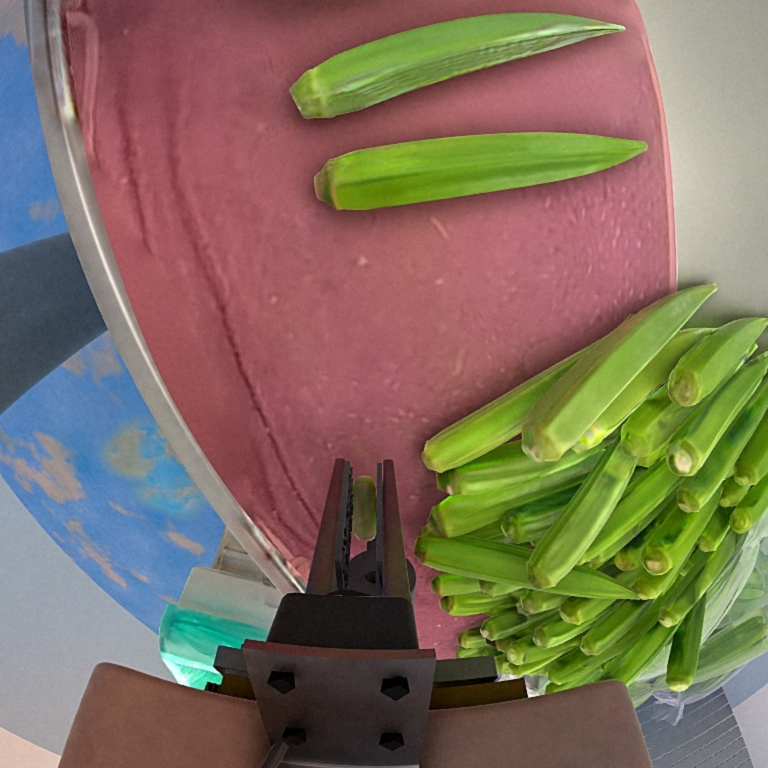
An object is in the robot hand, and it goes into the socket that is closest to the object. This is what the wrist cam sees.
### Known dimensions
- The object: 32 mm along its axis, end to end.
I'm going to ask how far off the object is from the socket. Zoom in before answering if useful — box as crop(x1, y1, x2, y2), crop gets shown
crop(280, 460, 440, 620)
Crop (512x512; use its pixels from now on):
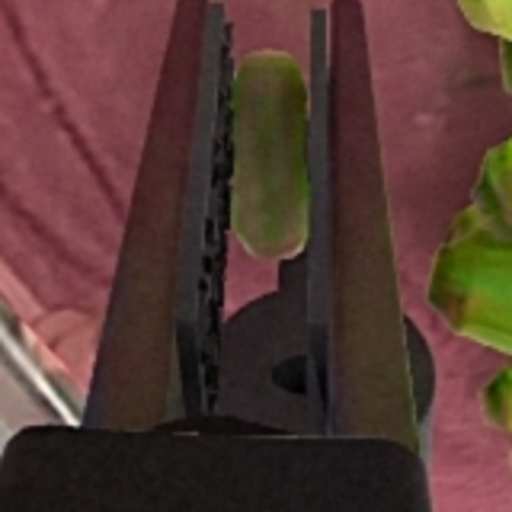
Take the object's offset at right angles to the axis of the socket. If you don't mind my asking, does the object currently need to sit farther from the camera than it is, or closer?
closer
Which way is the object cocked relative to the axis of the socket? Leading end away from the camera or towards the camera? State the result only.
Towards
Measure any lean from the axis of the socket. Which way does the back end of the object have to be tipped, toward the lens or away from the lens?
Toward the lens
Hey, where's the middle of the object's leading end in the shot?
(274, 248)
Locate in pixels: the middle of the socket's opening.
(316, 374)
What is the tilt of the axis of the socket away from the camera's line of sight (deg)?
32 degrees
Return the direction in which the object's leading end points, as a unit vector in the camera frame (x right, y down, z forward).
[0.04, 0.96, 0.28]
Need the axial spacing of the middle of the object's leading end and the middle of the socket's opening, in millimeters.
23.0 mm
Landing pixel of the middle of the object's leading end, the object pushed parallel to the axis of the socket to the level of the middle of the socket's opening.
(283, 336)
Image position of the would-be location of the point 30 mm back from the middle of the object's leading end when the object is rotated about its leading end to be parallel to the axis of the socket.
(260, 102)
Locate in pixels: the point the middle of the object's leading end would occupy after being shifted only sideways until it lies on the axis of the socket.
(310, 288)
